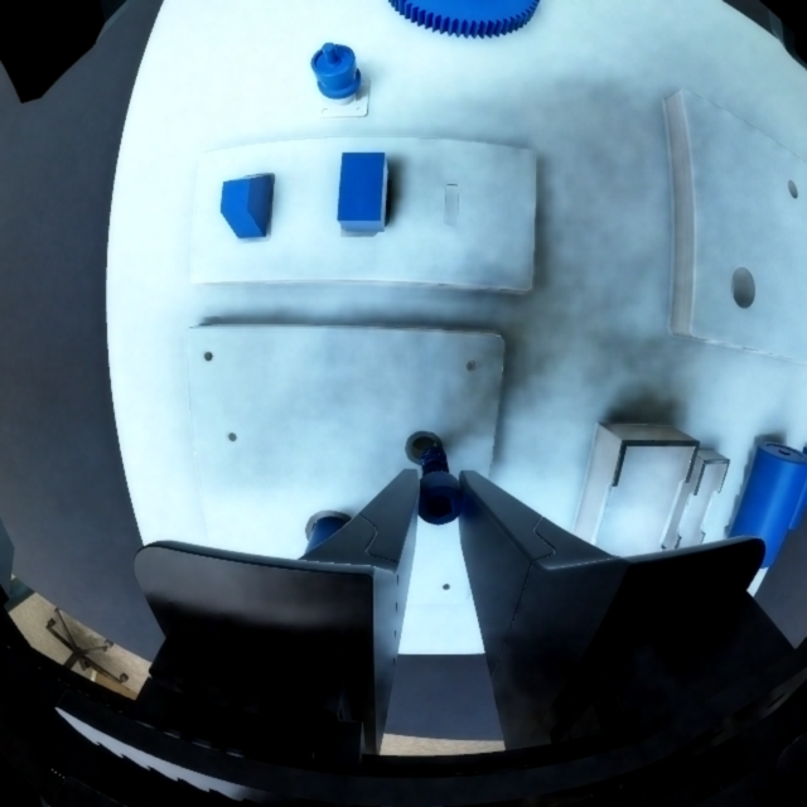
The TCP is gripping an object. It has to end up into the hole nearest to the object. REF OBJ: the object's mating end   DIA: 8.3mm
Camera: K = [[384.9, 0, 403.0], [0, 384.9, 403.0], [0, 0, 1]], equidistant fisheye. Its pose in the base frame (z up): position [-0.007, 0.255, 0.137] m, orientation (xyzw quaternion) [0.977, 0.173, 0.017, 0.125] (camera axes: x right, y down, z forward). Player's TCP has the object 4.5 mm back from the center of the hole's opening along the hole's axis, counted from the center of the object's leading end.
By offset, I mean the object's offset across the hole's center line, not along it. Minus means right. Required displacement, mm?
2.7 mm

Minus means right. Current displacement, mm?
-2.7 mm

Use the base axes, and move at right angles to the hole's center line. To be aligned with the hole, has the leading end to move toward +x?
no

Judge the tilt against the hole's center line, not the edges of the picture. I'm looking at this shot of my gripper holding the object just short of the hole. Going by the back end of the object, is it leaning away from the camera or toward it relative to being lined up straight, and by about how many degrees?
Away from the camera, 5.4°

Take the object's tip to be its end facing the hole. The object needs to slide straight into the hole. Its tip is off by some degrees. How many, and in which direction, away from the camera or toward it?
5.4 degrees, toward the camera.

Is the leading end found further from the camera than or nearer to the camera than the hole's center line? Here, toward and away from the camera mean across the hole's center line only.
further

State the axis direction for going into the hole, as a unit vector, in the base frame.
[0.00, 0.00, -1.00]

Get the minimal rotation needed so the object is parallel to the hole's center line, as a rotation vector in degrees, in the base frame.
[-5, -2, 0]

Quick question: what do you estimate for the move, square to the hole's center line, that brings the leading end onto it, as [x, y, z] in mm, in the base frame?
[-3.2, 0.1, 0.0]

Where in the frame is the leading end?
(433,457)

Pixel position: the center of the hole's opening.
(424,448)

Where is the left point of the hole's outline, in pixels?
(411,450)

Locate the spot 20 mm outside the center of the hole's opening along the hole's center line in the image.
(426,473)

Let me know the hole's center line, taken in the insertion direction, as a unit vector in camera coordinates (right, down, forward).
[0.01, -0.25, 0.97]

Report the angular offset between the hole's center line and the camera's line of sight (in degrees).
21.3 degrees

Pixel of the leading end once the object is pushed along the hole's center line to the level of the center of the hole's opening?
(432,452)
